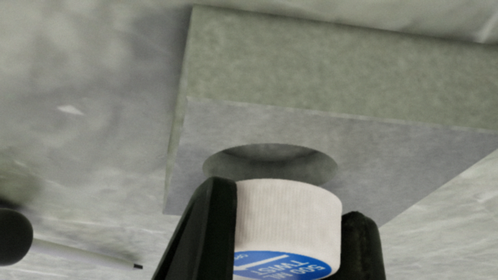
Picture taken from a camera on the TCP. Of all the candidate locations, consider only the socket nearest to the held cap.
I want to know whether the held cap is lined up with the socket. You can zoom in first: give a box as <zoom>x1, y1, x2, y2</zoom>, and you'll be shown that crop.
<zoom>130, 20, 390, 280</zoom>
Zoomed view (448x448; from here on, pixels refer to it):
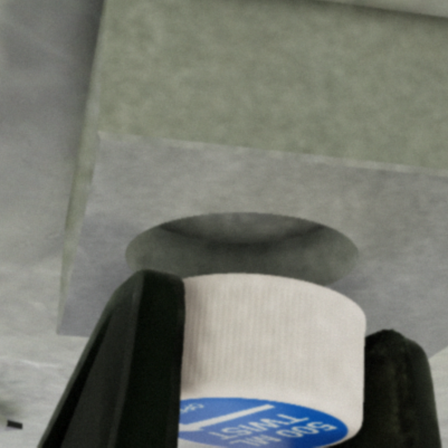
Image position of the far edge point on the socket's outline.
[242, 298]
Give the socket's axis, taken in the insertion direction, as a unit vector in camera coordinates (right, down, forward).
[0.02, -0.91, 0.42]
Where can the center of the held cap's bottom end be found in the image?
[253, 316]
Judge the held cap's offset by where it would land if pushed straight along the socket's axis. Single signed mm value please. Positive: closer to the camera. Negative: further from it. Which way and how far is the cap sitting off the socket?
-2.8
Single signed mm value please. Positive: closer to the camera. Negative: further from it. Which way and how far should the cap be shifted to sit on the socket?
2.8
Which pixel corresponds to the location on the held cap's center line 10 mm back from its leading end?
[248, 389]
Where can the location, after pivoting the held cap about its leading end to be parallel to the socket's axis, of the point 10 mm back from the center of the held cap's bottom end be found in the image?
[253, 390]
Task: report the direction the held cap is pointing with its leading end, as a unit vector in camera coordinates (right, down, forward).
[0.08, -0.89, 0.45]
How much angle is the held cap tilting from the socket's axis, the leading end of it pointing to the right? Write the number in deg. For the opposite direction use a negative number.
3
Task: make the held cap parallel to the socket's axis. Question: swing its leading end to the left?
Yes
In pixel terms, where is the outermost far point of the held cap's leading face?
[252, 352]
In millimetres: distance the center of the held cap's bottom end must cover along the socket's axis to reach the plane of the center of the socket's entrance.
7.0 mm
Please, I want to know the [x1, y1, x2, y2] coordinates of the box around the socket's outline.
[125, 212, 358, 298]
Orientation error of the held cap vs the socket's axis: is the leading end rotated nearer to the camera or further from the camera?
Further
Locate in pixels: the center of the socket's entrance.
[241, 260]
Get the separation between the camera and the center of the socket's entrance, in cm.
13.3 cm
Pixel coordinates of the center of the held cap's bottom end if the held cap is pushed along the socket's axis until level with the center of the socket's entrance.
[253, 267]
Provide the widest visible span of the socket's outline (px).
233
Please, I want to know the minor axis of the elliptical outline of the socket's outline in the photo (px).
86
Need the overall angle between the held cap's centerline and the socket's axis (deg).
4
